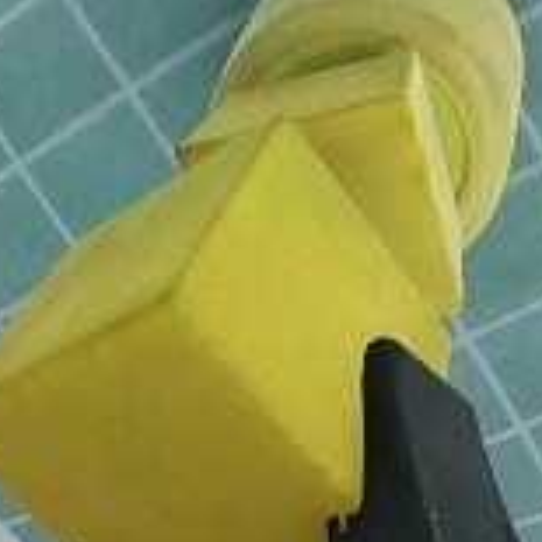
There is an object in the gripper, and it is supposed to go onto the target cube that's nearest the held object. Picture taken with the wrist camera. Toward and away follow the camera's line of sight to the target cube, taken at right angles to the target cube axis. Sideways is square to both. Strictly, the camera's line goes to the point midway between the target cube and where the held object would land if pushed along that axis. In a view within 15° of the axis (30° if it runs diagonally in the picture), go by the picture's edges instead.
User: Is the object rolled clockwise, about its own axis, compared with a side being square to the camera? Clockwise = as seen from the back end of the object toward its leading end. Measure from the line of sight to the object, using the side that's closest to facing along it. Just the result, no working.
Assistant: yes
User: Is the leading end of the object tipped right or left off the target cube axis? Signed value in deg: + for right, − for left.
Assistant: 0
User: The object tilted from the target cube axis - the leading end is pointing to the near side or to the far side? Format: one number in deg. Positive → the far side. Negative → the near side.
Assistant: -9
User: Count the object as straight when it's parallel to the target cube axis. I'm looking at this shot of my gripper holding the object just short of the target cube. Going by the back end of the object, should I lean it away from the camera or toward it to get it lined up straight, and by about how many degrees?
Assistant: Toward the camera, 9°
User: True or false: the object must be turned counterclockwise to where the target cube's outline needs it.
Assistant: False
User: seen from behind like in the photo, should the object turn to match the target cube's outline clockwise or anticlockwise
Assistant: clockwise
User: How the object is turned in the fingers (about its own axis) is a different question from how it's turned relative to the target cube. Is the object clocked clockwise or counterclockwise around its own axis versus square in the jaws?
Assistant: counterclockwise
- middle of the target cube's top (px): (319, 234)
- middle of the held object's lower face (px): (257, 288)
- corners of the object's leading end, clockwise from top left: (75, 239), (285, 107), (454, 336), (236, 424)
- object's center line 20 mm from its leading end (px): (205, 397)
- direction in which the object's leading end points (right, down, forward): [0.24, -0.44, 0.86]
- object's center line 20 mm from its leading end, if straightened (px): (216, 376)
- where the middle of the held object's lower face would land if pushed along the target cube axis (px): (287, 224)
